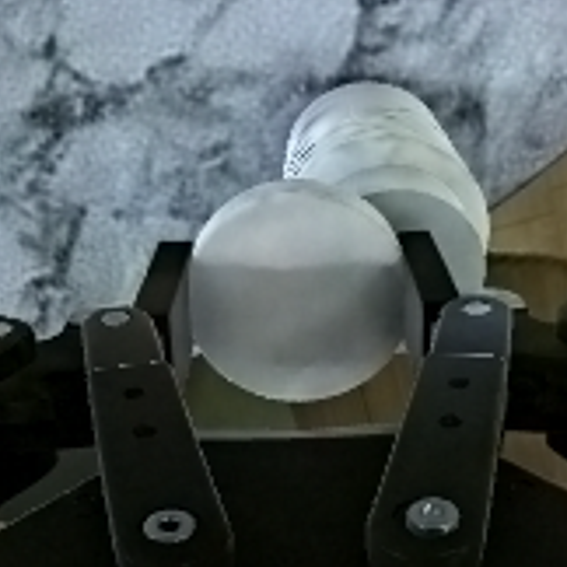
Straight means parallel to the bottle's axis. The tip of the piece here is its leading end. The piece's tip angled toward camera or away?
away
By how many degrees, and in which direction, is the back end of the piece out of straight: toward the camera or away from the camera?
5°, toward the camera
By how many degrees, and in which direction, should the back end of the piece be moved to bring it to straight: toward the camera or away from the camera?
5°, away from the camera
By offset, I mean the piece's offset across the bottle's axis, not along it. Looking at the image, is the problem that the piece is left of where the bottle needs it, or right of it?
It's left of it.
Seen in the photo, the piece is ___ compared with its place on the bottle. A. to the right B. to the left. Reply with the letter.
B
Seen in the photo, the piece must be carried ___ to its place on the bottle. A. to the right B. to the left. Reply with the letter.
A
